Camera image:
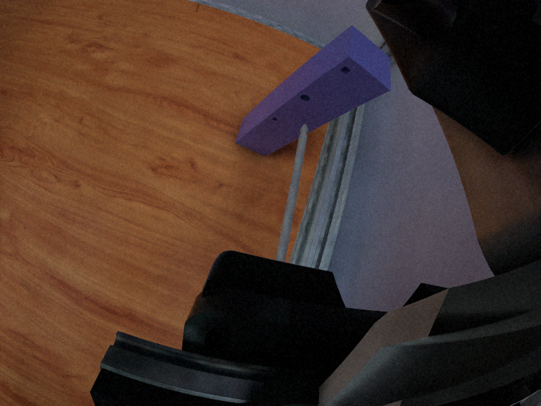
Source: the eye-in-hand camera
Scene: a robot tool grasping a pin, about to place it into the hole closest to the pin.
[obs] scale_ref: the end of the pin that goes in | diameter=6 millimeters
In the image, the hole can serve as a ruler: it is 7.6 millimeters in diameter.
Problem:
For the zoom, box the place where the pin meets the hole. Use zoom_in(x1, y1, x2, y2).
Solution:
zoom_in(260, 60, 360, 160)
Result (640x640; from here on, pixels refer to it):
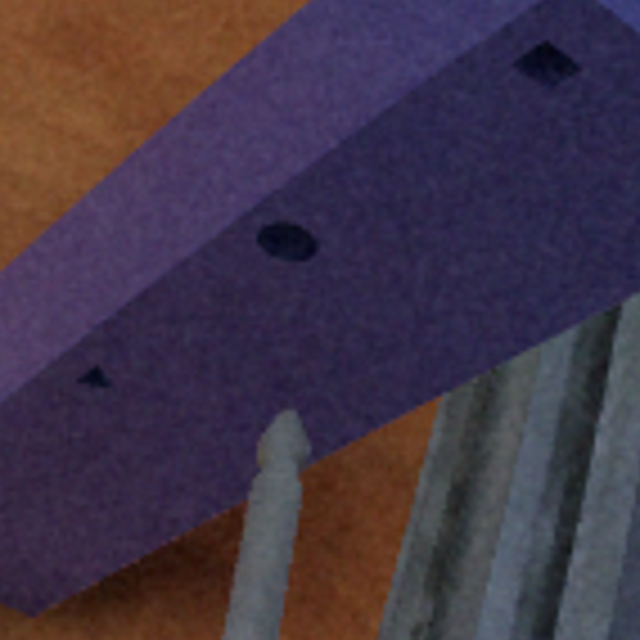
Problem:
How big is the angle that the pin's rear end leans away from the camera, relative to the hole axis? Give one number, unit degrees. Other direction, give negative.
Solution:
-9
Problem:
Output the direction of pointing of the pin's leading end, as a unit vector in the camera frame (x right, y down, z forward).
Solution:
[0.20, -0.89, 0.41]
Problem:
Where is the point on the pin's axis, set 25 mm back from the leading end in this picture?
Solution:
(261, 577)
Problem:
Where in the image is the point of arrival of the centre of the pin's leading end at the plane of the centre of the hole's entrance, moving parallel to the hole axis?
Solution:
(315, 291)
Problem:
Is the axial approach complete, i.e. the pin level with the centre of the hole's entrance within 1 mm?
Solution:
No
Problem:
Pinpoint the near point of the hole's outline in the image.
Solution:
(291, 223)
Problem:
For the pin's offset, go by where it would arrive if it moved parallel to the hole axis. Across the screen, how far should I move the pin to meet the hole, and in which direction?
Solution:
5 mm to the left
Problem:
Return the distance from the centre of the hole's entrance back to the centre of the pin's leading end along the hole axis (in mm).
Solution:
19 mm
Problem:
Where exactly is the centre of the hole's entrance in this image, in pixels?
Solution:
(287, 242)
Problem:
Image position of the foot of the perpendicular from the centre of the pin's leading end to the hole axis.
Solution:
(259, 366)
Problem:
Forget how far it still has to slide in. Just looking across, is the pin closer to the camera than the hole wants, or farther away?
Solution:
farther away
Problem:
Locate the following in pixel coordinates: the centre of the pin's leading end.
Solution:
(289, 414)
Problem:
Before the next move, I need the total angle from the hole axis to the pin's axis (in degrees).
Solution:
9°
